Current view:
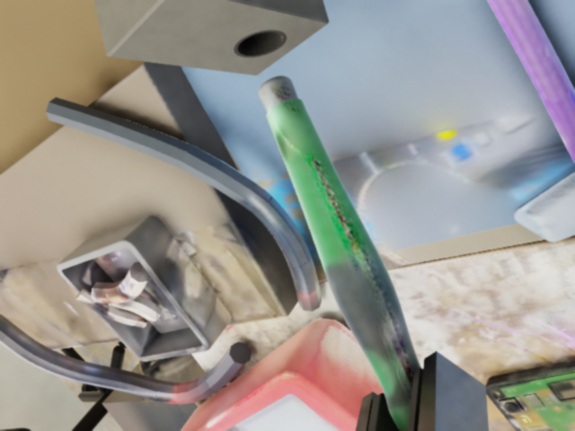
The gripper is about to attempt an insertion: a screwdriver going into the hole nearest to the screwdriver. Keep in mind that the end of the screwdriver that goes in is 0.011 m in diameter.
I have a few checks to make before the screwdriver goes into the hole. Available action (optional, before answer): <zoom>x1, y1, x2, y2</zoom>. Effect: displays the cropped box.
<zoom>140, 20, 390, 270</zoom>
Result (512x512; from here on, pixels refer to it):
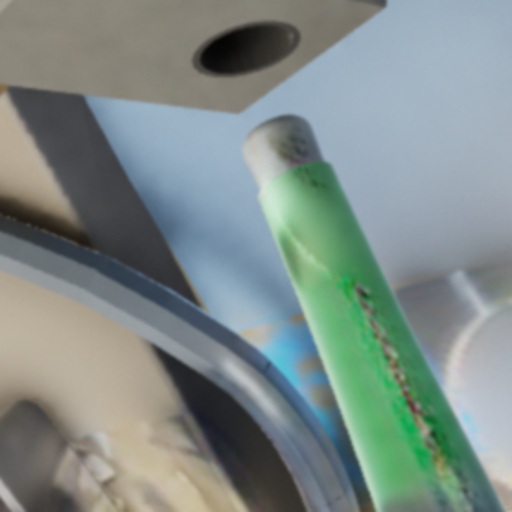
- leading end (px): (271, 129)
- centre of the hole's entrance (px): (246, 50)
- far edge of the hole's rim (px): (251, 69)
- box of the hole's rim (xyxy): [199, 25, 292, 73]
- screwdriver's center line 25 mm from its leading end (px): (347, 299)
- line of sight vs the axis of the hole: 65 deg
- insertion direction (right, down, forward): [-0.25, -0.95, 0.17]
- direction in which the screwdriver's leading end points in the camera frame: [-0.39, -0.90, 0.18]
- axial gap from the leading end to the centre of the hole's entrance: 11.4 mm
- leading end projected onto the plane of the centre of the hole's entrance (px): (250, 49)
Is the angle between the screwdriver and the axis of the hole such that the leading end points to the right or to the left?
left
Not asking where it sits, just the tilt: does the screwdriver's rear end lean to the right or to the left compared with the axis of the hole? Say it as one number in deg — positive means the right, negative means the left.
8
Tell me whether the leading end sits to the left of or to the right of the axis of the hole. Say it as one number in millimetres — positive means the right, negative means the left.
0.5
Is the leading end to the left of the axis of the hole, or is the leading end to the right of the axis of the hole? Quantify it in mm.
0.5 mm right
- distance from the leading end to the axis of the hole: 0.5 mm
